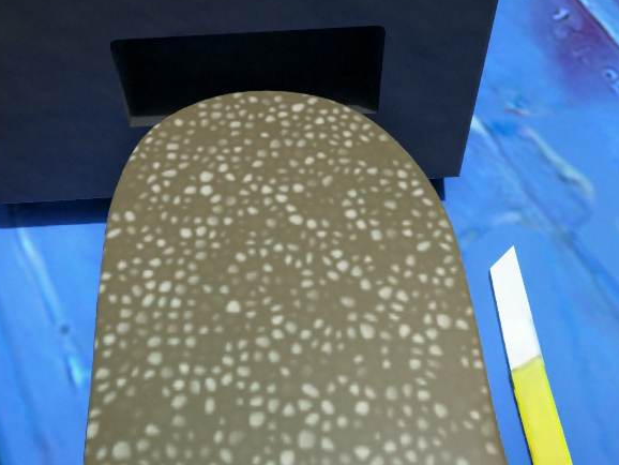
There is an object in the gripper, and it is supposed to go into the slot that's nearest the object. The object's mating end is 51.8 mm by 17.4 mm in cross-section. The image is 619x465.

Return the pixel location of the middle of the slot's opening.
[251, 78]
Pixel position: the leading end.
[270, 117]
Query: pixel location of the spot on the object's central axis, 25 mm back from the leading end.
[267, 202]
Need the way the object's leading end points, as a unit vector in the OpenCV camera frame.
[0.02, -0.79, 0.62]
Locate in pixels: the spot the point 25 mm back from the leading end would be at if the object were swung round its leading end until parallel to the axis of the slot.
[276, 194]
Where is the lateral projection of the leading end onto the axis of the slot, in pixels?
[251, 81]
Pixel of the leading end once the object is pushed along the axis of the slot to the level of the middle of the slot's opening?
[270, 114]
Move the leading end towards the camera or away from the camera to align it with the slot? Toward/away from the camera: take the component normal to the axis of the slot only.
Towards
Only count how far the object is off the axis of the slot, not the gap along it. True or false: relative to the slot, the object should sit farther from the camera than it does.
False
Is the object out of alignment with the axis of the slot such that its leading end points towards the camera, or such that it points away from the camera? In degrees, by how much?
6° towards
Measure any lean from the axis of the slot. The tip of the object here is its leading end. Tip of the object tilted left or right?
Right
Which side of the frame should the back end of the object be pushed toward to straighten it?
Right
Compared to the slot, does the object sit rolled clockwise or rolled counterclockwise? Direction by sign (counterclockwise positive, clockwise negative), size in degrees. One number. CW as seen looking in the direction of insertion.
-1
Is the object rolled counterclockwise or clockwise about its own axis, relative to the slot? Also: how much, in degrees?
1° clockwise
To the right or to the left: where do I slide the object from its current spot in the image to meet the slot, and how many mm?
To the left, 3.9 mm
